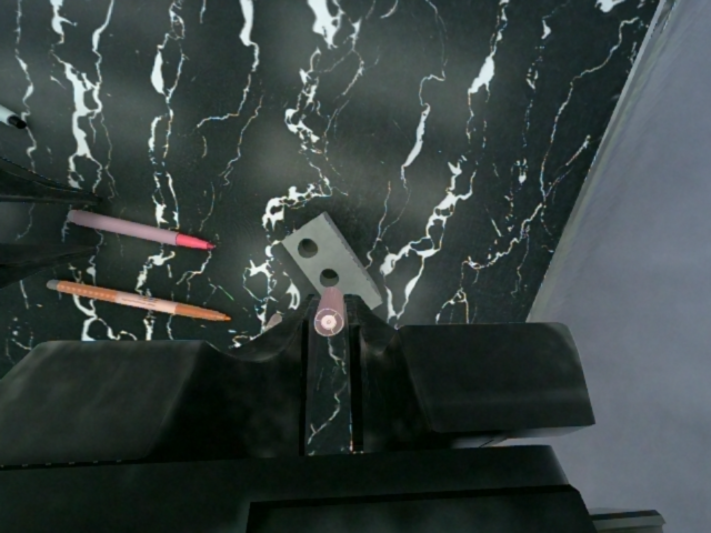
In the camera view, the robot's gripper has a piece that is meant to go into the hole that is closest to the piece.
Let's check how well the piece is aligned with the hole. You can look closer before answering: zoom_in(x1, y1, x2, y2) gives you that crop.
zoom_in(280, 240, 400, 360)
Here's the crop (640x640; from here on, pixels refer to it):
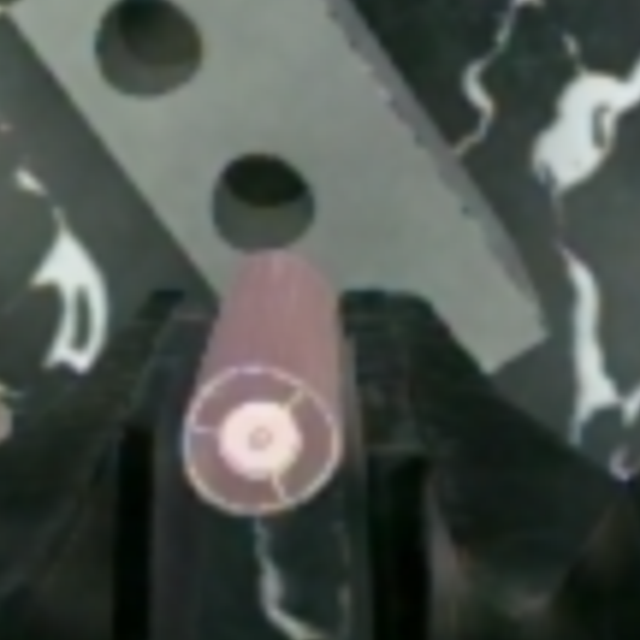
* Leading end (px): [277, 305]
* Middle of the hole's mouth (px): [261, 204]
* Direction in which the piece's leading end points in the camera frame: [-0.05, -0.17, 0.98]
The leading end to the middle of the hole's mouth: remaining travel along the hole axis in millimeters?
Can't tell exactly at this size: probably 42 to 63 mm. A closer look would settle it.
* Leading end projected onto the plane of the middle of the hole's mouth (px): [290, 189]
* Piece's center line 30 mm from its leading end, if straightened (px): [264, 425]
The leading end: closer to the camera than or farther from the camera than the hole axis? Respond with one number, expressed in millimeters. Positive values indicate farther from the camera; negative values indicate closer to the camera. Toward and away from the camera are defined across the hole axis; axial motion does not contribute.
-2.6
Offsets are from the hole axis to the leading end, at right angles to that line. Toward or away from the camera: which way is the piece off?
Toward the camera
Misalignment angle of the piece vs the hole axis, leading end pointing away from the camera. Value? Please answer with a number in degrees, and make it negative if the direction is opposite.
+4
